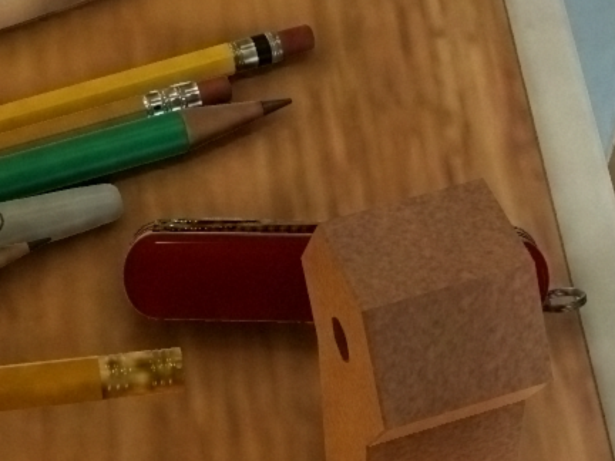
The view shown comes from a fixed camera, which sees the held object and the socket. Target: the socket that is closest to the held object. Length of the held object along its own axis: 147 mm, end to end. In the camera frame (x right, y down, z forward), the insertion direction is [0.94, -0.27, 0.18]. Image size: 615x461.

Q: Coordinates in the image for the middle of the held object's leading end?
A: (182, 369)

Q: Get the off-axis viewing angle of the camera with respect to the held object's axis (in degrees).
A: 86°

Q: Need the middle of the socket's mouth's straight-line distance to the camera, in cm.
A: 28.2 cm

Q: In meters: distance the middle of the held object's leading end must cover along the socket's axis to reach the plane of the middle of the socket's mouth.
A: 0.0277 m

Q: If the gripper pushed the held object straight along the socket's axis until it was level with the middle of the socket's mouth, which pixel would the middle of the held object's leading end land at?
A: (340, 323)

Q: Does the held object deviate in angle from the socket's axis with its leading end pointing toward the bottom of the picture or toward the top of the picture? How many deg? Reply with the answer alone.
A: Down, 10°

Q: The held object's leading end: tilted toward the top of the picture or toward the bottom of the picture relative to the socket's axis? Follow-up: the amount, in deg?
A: Down, 10°

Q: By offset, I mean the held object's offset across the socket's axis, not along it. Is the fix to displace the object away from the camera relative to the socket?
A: Yes

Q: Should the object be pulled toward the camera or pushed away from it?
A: pushed

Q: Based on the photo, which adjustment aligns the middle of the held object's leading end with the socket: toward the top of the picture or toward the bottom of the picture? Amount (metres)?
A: Down, 0.0026 m

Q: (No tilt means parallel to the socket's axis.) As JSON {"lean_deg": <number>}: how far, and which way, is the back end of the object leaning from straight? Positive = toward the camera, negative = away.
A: {"lean_deg": -3}
